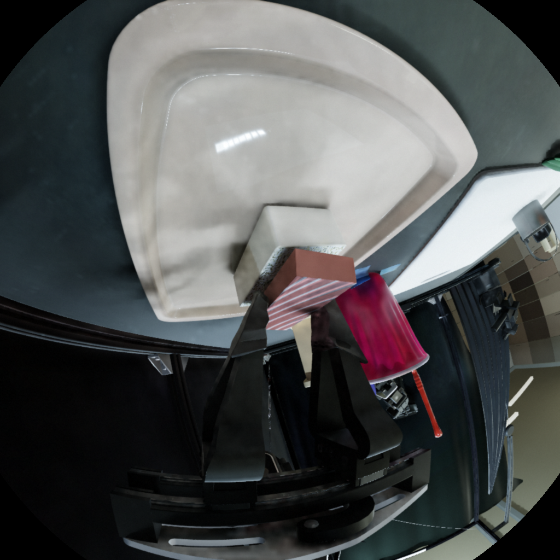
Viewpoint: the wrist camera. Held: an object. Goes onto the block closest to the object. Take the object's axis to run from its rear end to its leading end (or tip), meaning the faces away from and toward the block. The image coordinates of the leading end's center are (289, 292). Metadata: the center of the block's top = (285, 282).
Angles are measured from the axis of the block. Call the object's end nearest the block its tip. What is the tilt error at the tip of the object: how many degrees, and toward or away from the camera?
5° away from the camera
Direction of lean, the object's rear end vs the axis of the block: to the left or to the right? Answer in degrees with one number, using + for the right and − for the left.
-13
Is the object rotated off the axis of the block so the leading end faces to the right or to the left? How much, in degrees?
Right, 13°
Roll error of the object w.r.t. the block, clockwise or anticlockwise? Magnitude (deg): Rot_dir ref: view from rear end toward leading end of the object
Anticlockwise, 4°
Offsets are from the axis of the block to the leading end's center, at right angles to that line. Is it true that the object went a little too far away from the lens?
No
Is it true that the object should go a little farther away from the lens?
Yes
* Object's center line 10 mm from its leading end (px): (290, 311)
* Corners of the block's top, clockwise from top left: (279, 248), (349, 246), (288, 301), (238, 309)
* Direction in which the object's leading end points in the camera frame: [-0.03, -0.91, 0.42]
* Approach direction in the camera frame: [-0.26, -0.90, 0.35]
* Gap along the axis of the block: 7.9 mm
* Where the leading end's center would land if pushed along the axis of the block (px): (284, 277)
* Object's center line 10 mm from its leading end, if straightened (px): (294, 310)
